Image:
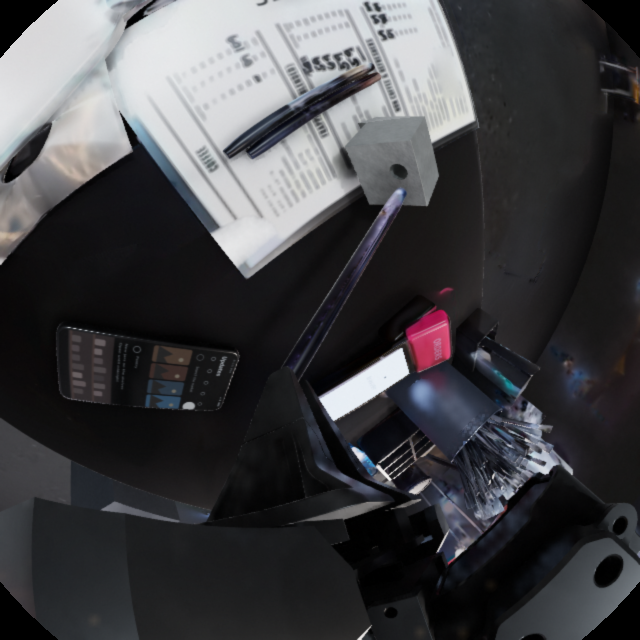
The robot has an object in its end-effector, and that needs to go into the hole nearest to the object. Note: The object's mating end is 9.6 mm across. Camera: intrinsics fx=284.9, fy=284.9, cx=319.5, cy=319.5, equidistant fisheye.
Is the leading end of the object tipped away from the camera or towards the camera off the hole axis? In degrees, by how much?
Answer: towards, 2°

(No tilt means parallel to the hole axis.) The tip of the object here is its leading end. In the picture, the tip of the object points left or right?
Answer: right

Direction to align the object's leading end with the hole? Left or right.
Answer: left

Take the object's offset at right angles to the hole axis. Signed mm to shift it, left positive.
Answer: 8.1 mm

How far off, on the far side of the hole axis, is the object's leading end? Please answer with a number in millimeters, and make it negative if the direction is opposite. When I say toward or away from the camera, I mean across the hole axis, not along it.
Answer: +9.0

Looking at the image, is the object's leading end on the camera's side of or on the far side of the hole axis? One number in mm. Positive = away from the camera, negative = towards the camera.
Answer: +9.0
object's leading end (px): (401, 191)
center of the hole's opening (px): (398, 171)
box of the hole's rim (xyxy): [389, 163, 407, 179]
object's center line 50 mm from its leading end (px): (371, 241)
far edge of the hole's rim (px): (395, 178)
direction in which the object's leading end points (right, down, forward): [0.50, -0.81, 0.30]
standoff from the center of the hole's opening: 6.7 mm
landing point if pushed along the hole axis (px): (404, 186)
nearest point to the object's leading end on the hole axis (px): (395, 177)
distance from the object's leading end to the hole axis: 12.1 mm
